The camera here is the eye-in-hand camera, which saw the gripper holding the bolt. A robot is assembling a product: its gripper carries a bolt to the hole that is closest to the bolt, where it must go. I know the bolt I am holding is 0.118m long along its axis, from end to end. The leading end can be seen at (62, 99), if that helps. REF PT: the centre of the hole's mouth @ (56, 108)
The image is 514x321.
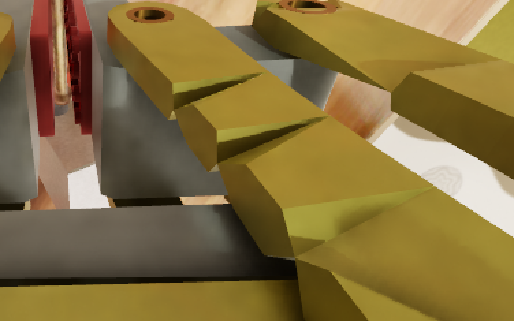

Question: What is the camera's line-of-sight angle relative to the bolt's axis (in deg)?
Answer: 44
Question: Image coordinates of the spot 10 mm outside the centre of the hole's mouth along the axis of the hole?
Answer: (54, 87)
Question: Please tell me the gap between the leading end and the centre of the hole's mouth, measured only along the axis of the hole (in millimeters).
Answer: 2
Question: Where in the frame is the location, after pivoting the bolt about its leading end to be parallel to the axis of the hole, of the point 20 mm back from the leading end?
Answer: (59, 56)
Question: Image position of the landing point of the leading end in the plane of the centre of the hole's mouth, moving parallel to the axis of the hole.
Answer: (62, 103)
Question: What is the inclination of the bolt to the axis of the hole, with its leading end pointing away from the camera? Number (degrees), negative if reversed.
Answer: 10
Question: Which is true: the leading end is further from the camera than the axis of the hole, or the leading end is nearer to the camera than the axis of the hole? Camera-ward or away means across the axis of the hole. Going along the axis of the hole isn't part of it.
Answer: further
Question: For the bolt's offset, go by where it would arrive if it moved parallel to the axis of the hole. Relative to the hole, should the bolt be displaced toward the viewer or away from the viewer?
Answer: Toward the viewer
